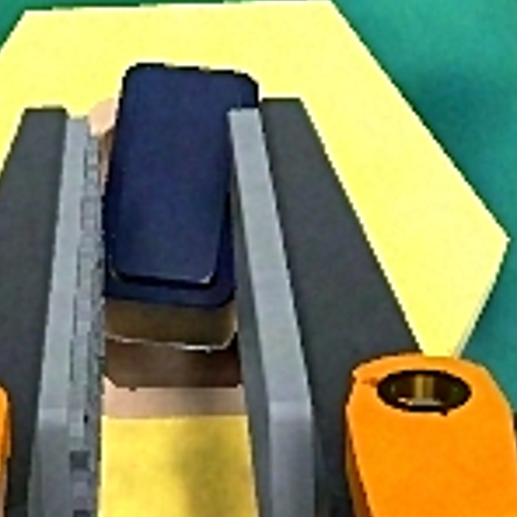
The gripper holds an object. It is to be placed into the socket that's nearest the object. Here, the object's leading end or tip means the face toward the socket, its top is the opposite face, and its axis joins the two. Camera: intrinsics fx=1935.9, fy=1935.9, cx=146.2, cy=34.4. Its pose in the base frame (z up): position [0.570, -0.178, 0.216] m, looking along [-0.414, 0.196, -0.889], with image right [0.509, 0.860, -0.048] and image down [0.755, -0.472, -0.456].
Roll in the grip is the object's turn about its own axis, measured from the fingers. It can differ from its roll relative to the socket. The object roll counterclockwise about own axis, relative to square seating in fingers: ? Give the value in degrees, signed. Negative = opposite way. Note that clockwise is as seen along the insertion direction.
-9
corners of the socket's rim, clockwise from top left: (99, 122), (261, 116), (276, 384), (102, 390)
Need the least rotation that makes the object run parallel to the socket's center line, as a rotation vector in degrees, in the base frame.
[3, 4, 0]
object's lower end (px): (179, 227)
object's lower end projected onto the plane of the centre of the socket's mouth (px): (181, 247)
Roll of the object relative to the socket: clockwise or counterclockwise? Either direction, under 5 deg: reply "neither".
clockwise
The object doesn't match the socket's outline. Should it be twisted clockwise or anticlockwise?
anticlockwise
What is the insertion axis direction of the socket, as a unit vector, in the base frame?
[0.00, 0.00, -1.00]
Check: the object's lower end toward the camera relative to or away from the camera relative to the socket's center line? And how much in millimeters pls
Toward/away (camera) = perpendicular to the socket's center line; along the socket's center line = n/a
away, 0.2 mm
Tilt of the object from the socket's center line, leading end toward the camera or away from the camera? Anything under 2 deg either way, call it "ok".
toward
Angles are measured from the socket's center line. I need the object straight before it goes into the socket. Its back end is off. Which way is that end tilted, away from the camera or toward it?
Away from the camera.
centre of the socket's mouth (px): (184, 249)
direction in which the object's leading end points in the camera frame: [0.04, 0.52, 0.85]
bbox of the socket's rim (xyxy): [99, 116, 276, 390]
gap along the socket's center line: 5.9 mm
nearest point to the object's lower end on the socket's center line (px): (182, 229)
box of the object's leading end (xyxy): [92, 110, 261, 354]
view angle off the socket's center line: 21 deg
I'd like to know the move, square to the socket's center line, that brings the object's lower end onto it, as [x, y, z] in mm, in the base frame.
[0.3, 0.2, 0.0]
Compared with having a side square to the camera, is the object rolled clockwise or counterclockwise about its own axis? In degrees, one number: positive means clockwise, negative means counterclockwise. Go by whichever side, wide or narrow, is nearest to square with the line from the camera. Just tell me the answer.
10
